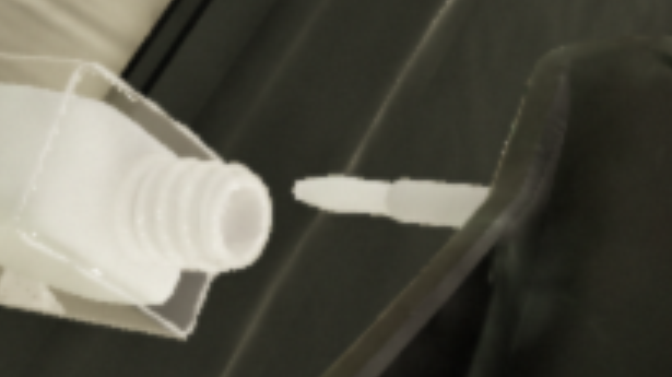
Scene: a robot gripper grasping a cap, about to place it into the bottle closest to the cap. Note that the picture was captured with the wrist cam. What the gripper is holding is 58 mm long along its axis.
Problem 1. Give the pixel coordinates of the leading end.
(300, 190)
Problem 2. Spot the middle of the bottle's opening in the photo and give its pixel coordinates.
(243, 220)
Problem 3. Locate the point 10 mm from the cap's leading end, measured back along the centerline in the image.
(382, 198)
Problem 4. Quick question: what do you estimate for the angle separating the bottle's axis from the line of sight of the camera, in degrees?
54°
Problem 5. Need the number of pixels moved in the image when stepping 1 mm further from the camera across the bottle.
5.8
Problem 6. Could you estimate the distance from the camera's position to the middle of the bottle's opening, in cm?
19.0 cm
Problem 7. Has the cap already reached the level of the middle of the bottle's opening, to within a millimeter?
no
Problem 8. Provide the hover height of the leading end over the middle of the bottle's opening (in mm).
5.2 mm
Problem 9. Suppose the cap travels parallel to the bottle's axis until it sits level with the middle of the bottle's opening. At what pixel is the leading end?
(259, 185)
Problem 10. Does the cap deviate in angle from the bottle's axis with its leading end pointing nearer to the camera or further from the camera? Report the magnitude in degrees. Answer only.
0°
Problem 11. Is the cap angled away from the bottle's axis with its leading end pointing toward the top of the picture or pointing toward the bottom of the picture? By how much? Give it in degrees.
down, 1°
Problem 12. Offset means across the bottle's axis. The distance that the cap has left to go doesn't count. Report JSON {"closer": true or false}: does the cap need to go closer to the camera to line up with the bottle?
{"closer": true}
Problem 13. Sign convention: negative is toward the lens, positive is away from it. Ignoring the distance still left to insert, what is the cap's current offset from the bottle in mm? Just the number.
1.9
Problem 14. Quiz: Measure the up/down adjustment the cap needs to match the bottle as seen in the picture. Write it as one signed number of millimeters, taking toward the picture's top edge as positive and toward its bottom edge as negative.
-3.9 mm
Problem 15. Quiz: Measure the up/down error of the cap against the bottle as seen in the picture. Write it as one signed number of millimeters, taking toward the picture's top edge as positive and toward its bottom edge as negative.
+3.9 mm
